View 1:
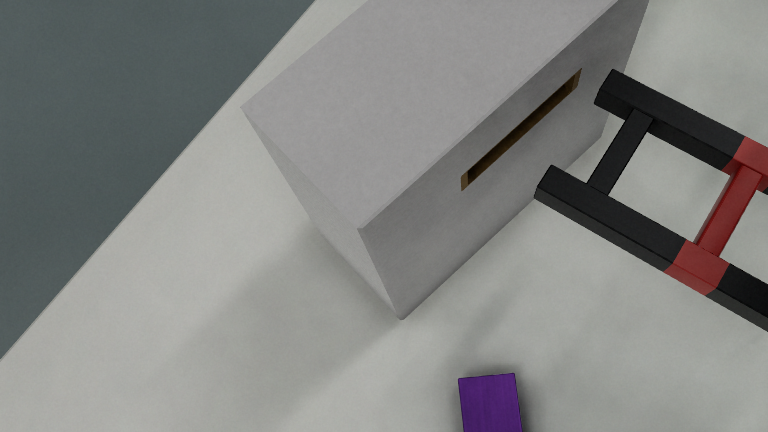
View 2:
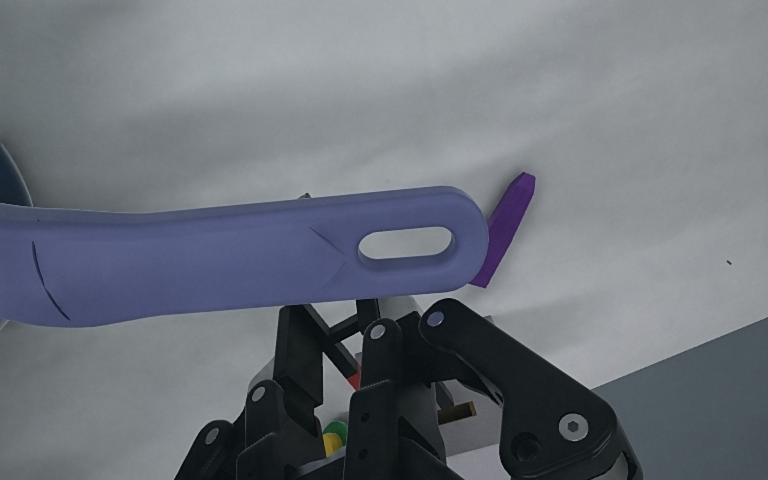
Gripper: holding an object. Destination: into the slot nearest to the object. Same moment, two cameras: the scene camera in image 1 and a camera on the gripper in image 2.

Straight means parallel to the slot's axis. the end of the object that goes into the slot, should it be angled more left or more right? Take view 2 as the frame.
left
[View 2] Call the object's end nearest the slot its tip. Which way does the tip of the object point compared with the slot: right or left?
Right
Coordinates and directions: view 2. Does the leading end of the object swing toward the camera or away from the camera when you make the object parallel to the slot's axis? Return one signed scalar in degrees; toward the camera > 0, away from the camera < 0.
-4
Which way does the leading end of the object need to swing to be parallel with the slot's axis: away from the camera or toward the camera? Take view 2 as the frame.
Away
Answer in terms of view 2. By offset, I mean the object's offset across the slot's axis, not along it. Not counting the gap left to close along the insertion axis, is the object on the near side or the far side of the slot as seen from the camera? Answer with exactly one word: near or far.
near
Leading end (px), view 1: [572, 132]
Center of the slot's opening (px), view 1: [521, 130]
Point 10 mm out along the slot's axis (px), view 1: [554, 159]
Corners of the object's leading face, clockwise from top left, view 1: [612, 67], [605, 83], [532, 198], [536, 186]
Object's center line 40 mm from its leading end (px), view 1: [750, 228]
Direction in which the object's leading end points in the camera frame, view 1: [-0.83, -0.51, 0.24]
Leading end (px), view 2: [422, 414]
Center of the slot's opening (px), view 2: [437, 418]
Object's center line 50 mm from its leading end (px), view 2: [364, 339]
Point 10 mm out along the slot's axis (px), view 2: [432, 403]
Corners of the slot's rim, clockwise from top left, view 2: [402, 420], [468, 402], [472, 415], [404, 434]
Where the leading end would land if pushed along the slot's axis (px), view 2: [427, 428]
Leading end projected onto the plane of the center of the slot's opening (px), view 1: [540, 105]
